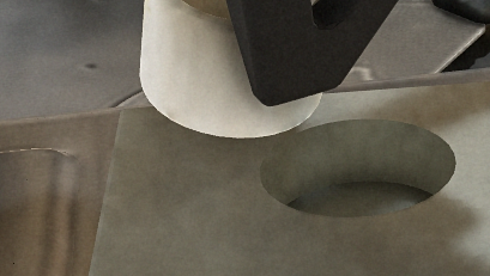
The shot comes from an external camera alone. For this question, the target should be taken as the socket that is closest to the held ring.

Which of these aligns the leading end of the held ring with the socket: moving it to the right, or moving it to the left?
Right
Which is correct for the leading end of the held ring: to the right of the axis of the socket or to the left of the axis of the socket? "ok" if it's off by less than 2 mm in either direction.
Left
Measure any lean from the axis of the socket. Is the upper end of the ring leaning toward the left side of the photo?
No
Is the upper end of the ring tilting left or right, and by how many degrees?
Right, 11.0 degrees
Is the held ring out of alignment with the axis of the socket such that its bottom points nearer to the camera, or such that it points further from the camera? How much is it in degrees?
8.7° further
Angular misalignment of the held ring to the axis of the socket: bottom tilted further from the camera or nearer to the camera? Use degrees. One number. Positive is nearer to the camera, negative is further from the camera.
-8.7
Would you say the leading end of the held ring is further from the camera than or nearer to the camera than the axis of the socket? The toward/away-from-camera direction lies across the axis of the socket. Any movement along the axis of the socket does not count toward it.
Further
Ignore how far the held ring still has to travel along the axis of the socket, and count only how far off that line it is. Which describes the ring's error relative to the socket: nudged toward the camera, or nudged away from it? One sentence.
It's nudged away from the camera.
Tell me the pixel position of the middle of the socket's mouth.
[357, 165]
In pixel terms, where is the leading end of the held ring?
[231, 85]
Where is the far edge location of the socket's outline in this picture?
[349, 119]
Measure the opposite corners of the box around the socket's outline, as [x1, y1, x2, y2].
[259, 119, 455, 217]
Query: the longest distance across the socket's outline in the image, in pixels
196
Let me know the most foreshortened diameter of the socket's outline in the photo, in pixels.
97
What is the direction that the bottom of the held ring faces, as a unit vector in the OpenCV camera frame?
[-0.12, 0.77, 0.63]
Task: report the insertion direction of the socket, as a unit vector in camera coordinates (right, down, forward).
[0.08, 0.85, 0.52]
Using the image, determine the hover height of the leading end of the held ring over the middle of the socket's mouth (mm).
11.4
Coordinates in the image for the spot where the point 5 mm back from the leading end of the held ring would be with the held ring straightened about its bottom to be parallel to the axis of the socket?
[227, 57]
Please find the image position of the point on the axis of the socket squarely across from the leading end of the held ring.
[352, 102]
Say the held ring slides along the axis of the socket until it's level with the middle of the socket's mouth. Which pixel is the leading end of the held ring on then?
[238, 146]
